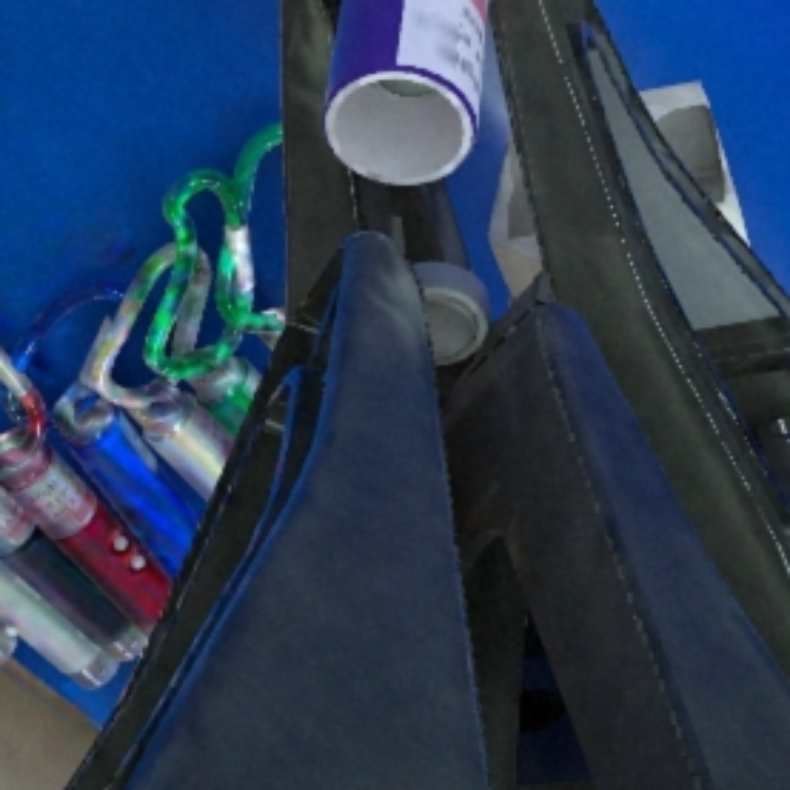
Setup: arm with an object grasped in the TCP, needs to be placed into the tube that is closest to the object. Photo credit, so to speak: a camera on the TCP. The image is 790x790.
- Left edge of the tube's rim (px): (333, 123)
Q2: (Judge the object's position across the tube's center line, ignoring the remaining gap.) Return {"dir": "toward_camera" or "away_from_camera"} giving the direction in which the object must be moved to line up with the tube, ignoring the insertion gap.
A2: {"dir": "toward_camera"}
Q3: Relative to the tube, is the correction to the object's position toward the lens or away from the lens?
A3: Toward the lens
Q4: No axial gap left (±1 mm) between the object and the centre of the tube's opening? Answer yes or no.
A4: No
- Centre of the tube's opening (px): (399, 129)
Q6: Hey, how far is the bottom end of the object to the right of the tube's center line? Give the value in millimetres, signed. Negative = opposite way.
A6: 4.0
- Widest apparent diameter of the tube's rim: 130 px
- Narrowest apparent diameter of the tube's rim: 99 px
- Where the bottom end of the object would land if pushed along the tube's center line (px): (444, 160)
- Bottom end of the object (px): (433, 301)
